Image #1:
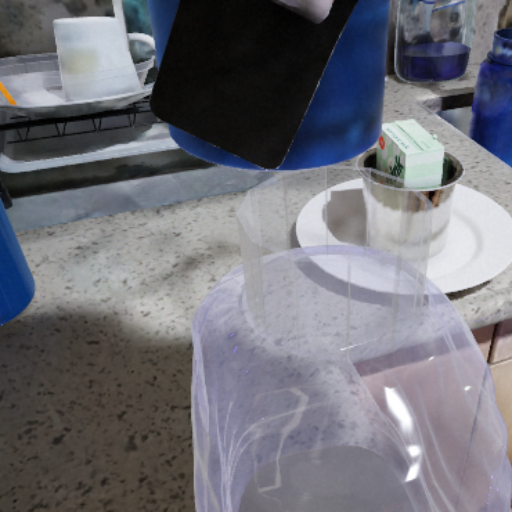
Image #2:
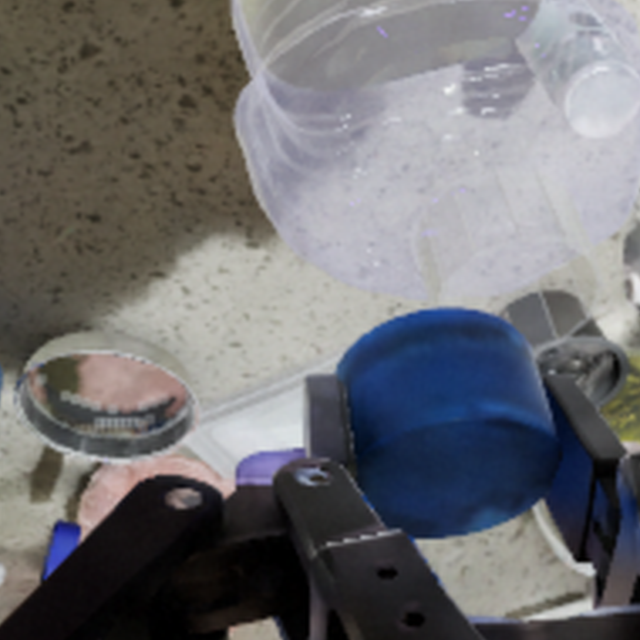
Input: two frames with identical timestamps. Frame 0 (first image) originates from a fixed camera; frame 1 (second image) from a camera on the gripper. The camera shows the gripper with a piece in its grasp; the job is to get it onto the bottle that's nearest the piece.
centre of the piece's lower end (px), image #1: (277, 130)
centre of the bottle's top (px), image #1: (336, 208)
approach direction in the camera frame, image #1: [-0.02, 0.78, 0.63]
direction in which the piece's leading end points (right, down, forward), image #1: [-0.03, 0.79, 0.61]
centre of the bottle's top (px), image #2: (520, 302)
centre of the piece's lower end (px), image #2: (432, 376)
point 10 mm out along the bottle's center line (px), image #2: (532, 339)
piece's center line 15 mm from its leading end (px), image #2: (444, 435)
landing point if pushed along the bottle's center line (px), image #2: (426, 349)
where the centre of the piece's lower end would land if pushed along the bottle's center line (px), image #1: (279, 162)

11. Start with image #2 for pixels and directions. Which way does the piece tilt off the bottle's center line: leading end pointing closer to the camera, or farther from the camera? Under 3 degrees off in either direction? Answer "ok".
ok

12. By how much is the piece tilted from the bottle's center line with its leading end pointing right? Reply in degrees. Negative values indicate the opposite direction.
1

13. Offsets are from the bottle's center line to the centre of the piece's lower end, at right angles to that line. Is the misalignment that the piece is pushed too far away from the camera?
Yes

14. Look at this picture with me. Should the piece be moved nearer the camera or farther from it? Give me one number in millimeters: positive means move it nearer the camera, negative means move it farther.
+6 mm
